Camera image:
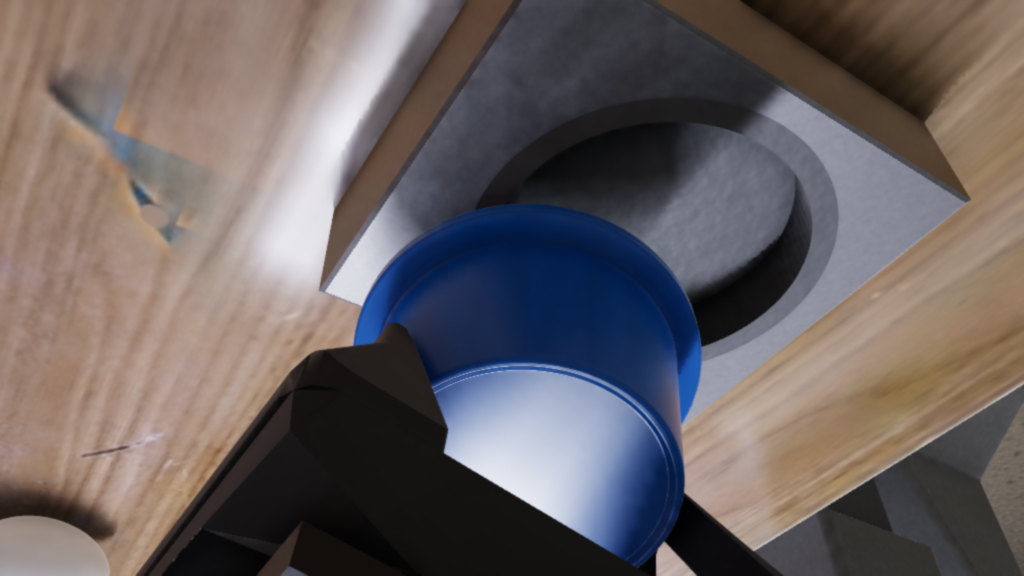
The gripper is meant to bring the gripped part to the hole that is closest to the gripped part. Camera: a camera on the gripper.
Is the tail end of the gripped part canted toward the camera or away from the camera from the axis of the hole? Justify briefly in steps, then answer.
If it were straight, the gripped part would be seen about 50° from end-on
It's seen about 34° from end-on
Its tail end leans 50 - 34 = 16° toward the camera, so its leading end points away from the camera
So: Toward

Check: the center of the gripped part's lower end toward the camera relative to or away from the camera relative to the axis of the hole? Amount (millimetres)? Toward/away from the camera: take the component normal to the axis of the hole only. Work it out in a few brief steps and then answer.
Leading end at (526, 359), hole at (649, 255)
Gap along the axis ≈ 30.3 mm
Pushed straight in, it lands at (522, 271)
Its miss has a component of 0.8 px away from the camera
Scale that way ≈ 2.76 px/mm
Offset = 0.8 / 2.76 = 0.3 mm
So: Away, 0.3 mm

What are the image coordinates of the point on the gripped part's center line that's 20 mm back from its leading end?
(525, 410)

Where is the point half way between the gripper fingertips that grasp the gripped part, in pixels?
(516, 422)

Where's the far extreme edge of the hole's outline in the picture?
(654, 357)

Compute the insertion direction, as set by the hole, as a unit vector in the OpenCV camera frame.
[-0.02, -0.71, 0.71]

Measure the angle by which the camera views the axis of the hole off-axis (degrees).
44 deg

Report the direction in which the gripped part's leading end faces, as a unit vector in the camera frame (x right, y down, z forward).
[0.03, -0.49, 0.87]

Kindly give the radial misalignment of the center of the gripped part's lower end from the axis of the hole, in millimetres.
33.3 mm
